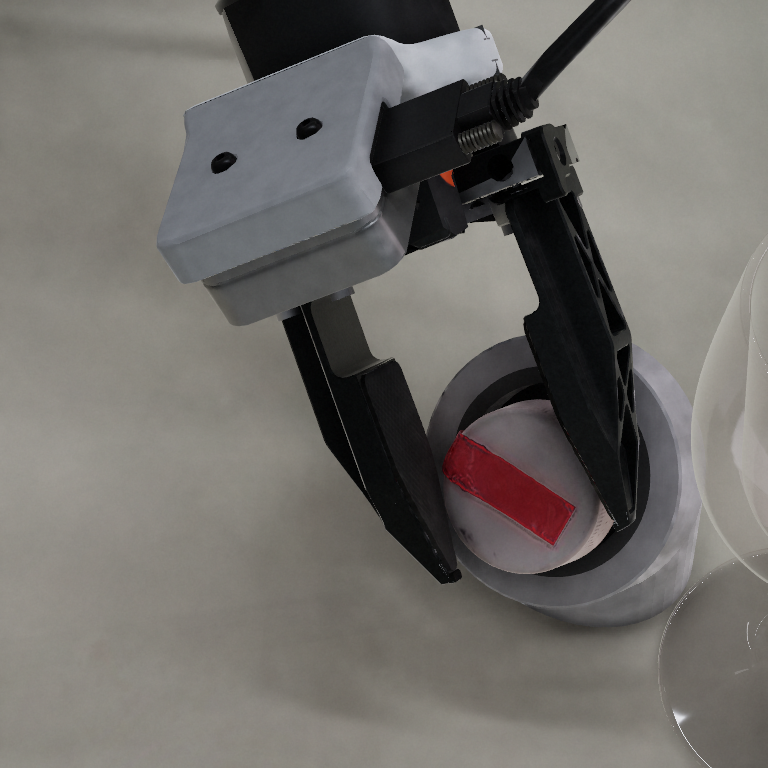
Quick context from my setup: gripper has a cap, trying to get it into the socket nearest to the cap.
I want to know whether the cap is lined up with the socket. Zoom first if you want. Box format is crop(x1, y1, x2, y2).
crop(410, 340, 740, 670)
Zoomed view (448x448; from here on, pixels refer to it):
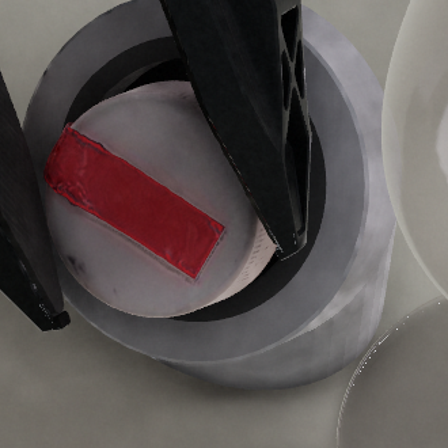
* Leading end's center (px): [178, 194]
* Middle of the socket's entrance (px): [188, 178]
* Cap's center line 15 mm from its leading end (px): [147, 206]
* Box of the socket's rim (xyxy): [78, 58, 303, 298]
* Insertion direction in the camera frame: [0.41, -0.09, 0.91]
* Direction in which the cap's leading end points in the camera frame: [0.41, -0.10, 0.91]
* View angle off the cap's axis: 22.3 degrees
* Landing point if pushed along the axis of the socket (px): [194, 188]
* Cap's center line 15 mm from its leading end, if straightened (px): [146, 204]

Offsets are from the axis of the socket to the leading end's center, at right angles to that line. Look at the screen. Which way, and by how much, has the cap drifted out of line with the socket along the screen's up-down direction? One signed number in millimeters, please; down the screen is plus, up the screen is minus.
+2.0 mm

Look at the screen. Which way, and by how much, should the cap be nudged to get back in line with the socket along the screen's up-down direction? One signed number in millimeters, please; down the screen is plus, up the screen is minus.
-2.0 mm
